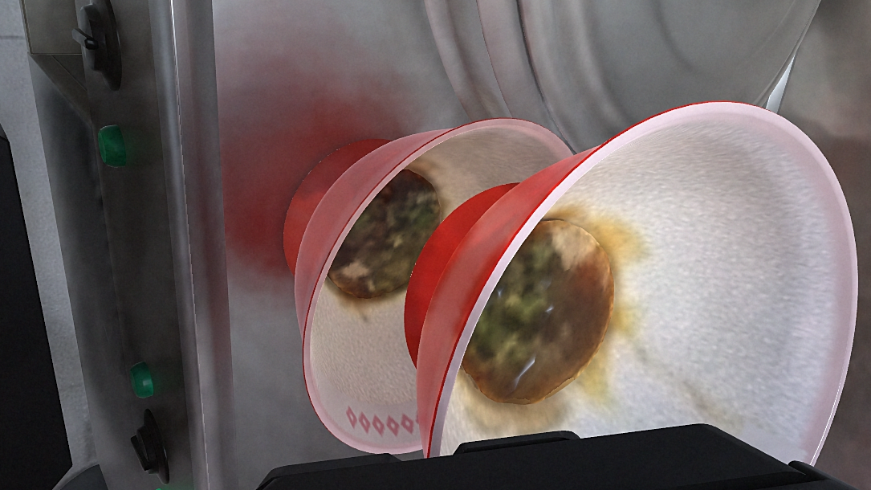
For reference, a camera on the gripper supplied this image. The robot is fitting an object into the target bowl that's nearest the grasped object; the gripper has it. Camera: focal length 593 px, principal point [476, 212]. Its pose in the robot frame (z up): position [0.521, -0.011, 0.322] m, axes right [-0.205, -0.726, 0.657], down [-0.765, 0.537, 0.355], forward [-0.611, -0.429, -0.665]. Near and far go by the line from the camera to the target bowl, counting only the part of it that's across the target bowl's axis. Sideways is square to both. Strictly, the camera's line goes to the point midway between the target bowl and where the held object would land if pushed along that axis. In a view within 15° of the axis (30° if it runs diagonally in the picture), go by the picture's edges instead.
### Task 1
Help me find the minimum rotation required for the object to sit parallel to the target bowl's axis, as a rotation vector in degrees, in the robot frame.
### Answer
[6, -16, 0]
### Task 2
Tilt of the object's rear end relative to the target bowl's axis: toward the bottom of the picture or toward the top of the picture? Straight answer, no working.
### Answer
up
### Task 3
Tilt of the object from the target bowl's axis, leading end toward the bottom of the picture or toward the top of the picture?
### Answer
down
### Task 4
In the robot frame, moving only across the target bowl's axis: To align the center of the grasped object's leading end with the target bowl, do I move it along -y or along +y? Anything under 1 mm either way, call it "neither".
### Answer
+y
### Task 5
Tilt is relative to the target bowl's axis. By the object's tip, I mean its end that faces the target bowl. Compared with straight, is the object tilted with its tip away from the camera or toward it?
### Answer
It's tilted with its tip away from the camera.
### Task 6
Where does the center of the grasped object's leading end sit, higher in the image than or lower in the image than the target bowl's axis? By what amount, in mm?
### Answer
higher, 9 mm
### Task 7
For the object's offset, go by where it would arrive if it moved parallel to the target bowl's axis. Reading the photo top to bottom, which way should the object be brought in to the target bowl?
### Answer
Toward the bottom
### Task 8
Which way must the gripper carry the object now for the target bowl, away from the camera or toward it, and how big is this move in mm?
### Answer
Away from the camera, 13 mm.
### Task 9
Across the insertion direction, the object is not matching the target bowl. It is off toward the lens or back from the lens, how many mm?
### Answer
Toward the lens, 13 mm.
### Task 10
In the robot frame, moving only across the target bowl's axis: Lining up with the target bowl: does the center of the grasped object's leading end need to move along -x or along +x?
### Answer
-x
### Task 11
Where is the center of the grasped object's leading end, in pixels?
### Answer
[511, 298]
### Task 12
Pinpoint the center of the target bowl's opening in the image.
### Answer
[472, 295]
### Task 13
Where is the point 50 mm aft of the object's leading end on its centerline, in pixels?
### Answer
[585, 339]
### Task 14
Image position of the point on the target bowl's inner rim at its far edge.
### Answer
[546, 343]
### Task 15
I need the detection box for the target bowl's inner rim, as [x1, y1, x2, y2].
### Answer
[312, 125, 586, 449]
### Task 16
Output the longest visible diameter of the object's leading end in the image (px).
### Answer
236 px
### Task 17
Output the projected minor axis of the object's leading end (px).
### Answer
184 px
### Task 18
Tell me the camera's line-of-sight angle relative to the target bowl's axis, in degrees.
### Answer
52°
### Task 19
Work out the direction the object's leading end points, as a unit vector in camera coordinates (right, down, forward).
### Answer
[-0.50, -0.19, 0.84]
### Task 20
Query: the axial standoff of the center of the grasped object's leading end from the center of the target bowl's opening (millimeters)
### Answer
30 mm
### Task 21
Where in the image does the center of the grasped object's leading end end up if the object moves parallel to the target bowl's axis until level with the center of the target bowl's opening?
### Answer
[468, 270]
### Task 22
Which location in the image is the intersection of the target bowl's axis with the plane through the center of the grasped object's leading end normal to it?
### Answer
[514, 324]
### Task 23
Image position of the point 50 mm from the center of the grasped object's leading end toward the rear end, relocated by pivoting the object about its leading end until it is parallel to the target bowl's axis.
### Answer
[600, 356]
